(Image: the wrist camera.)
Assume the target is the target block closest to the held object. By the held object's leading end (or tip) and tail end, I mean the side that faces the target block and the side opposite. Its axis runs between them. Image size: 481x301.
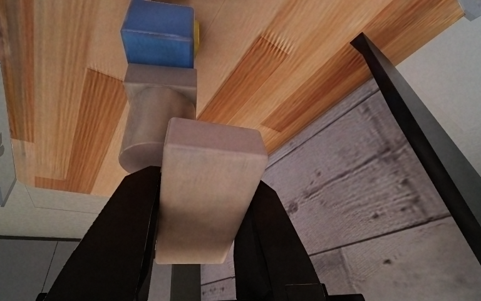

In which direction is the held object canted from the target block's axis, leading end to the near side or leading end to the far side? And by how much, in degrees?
16° to the far side

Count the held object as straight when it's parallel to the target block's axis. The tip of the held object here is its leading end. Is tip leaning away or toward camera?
away

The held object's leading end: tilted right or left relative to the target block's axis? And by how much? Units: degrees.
2° right

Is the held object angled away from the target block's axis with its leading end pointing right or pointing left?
right

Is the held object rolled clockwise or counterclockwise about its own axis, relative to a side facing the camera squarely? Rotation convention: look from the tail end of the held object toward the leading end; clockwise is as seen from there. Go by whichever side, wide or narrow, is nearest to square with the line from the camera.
clockwise

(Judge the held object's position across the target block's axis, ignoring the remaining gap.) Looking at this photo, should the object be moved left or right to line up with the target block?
It should be moved left.

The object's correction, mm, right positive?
-17 mm
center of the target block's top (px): (158, 164)
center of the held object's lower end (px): (202, 187)
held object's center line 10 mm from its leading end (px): (202, 208)
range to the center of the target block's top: 9.9 cm
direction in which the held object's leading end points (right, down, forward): [-0.13, -0.63, 0.77]
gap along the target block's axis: 11 mm
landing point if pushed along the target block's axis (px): (201, 164)
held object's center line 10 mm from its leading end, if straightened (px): (202, 212)
